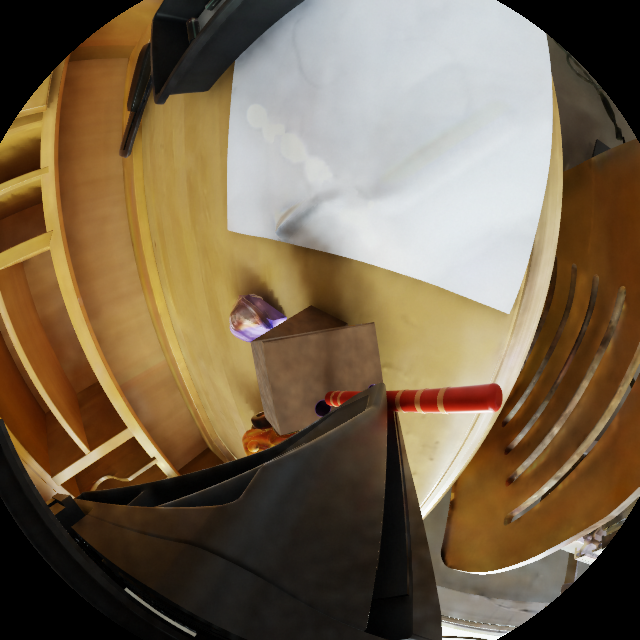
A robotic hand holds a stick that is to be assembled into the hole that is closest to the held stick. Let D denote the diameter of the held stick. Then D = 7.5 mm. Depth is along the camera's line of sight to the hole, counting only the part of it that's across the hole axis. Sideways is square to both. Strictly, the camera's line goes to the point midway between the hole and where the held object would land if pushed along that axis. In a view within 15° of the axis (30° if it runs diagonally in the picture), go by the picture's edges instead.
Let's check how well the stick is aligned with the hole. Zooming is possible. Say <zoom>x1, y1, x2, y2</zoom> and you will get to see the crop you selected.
<zoom>280, 340, 380, 440</zoom>
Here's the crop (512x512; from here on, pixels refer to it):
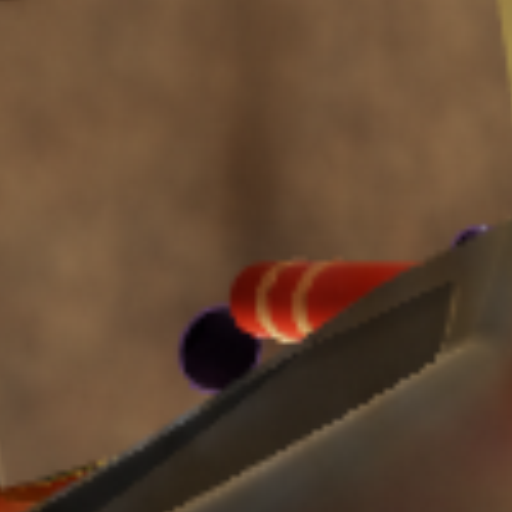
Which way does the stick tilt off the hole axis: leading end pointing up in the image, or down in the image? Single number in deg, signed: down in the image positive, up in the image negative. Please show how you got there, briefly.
Leading end at (256, 298)
10 mm back along its center line: (308, 301)
If it were straight, that would be at (307, 319)
The difference has a component of 16.4 px up in the image
At about 11.06 px/mm, that's 16.4 / 11.06 = 1.5 mm
Its back end leans asin(1.5 / 10) = 9° that way, so its leading end points down in the image
Answer: 9
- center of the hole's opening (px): (220, 349)
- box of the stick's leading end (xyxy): [223, 262, 289, 335]
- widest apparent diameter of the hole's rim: 85 px
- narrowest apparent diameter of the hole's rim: 75 px
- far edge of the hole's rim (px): (254, 364)
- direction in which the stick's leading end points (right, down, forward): [-0.43, 0.24, 0.87]
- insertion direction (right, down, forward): [-0.42, 0.09, 0.90]
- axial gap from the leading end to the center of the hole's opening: 2.4 mm
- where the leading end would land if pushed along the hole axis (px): (245, 294)
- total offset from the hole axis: 6.0 mm
